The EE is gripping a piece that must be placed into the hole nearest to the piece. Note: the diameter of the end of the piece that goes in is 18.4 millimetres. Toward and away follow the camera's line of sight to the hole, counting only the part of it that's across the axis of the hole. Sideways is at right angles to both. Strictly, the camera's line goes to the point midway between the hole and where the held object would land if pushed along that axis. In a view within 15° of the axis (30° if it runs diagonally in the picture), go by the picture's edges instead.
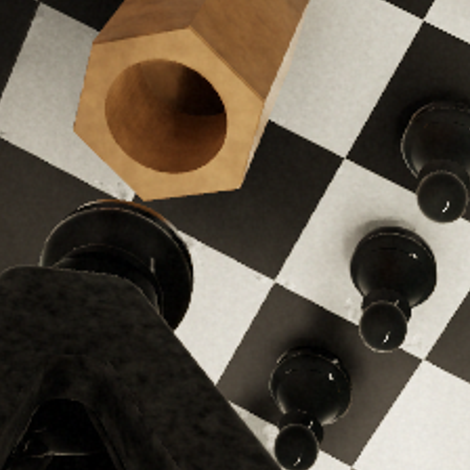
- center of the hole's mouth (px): x=165, y=117
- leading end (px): x=124, y=259
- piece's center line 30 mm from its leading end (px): x=39, y=432
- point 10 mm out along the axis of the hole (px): x=147, y=149
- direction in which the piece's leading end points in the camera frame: [0.26, -0.35, 0.90]
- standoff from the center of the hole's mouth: 40.1 mm
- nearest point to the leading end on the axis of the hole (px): x=79, y=268
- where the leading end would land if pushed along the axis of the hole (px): x=203, y=108

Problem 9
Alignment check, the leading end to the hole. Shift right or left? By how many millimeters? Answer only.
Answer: left, 4.3 mm

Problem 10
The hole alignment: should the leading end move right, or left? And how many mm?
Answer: left, 4.3 mm

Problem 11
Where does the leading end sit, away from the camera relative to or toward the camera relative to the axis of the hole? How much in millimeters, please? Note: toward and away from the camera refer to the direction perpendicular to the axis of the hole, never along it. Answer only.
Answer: toward, 4.6 mm

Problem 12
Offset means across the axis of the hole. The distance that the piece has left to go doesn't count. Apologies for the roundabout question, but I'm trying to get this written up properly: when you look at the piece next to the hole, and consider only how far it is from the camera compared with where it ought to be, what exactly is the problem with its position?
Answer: It's too close to the camera
